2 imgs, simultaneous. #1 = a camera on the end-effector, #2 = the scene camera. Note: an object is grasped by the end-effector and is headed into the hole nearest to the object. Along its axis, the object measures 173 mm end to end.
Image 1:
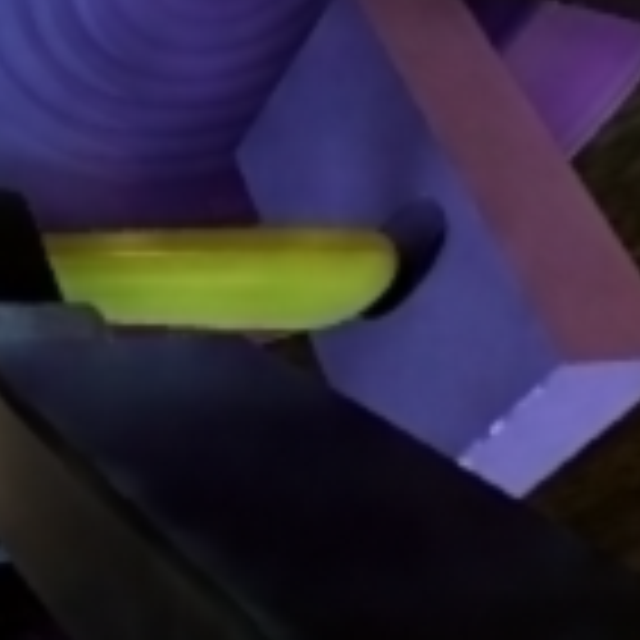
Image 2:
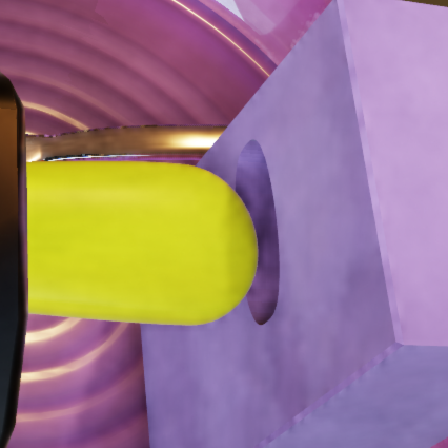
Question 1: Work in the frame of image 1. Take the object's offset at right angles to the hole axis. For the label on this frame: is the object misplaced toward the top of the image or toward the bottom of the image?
Bottom
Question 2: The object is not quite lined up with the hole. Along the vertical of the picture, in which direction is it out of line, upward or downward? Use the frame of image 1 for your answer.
Downward
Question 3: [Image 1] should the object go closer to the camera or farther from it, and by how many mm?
closer to the camera, 1.6 mm
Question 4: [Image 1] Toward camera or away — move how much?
1.6 mm toward the camera.
